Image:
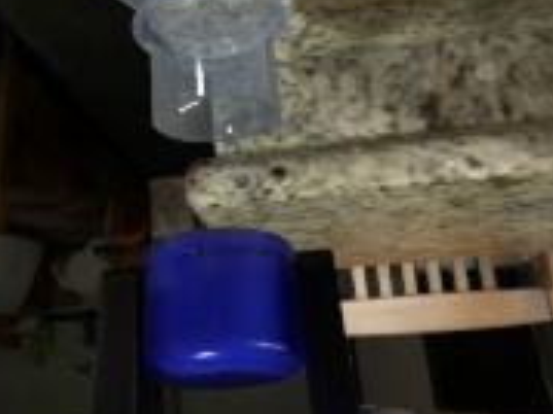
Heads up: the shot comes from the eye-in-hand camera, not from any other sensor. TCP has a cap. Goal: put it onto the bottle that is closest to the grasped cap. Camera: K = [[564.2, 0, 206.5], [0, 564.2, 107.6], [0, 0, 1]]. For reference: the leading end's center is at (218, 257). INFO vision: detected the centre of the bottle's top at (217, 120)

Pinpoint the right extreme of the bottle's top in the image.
(282, 115)
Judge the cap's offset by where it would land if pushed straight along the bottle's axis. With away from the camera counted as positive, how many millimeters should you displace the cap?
-14.1 mm
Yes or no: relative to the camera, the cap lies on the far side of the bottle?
Yes
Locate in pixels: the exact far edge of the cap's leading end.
(220, 281)
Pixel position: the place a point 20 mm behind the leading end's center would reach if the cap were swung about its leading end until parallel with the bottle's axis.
(226, 366)
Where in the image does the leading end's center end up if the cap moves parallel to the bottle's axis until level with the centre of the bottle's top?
(211, 144)
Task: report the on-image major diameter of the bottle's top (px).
129 px
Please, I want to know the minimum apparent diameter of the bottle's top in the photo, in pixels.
48 px
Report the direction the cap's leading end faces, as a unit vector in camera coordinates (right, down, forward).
[-0.04, -0.81, 0.58]
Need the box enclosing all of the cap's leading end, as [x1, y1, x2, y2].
[142, 226, 294, 282]
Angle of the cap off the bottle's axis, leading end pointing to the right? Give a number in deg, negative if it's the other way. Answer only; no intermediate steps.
1
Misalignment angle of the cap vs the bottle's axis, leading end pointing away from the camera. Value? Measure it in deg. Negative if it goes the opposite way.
12
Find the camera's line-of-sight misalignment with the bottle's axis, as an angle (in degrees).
68 degrees
